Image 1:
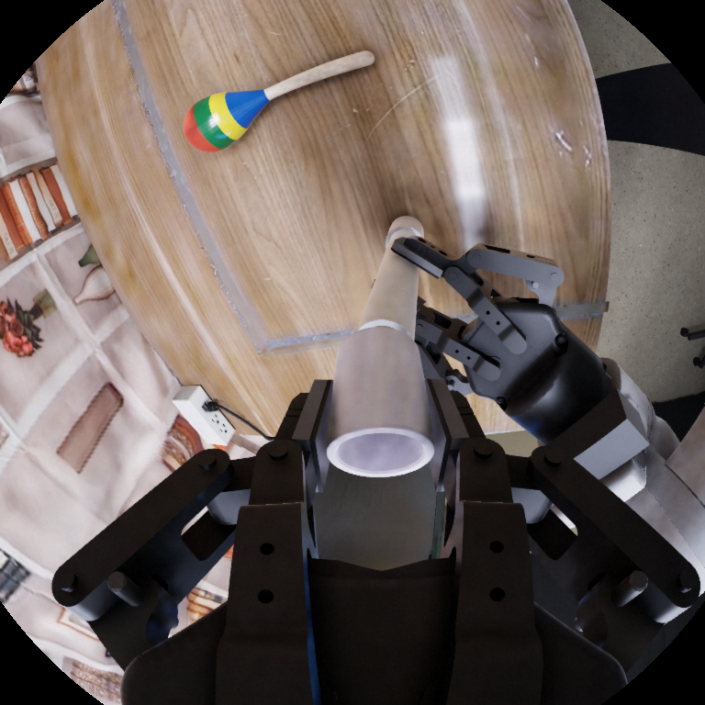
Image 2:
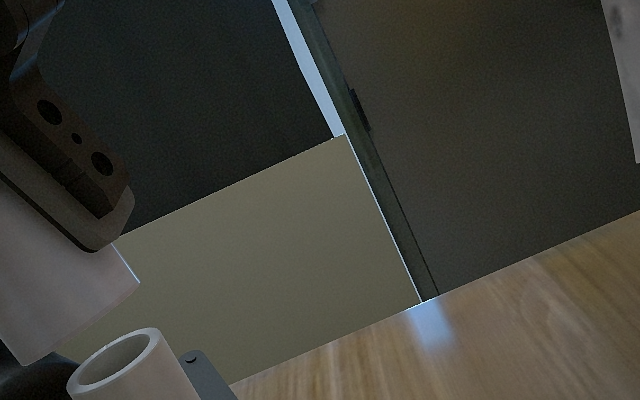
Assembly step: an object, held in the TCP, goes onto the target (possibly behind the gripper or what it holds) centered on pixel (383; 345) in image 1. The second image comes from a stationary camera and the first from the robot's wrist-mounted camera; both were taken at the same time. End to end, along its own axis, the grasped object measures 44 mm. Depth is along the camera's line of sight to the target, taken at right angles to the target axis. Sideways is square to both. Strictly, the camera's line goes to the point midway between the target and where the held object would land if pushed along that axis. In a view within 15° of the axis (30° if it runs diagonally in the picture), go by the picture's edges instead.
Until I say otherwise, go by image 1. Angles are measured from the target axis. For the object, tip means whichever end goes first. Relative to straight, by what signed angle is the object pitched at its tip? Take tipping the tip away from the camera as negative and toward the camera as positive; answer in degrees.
+2°
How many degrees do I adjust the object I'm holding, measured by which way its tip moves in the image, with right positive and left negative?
10°
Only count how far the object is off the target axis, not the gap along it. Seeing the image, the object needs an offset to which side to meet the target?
The right
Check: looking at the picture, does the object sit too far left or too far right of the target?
Too far left
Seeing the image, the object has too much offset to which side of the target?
The left
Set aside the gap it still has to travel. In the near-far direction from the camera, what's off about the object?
It's too near the camera.
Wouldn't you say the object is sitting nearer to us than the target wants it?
Yes
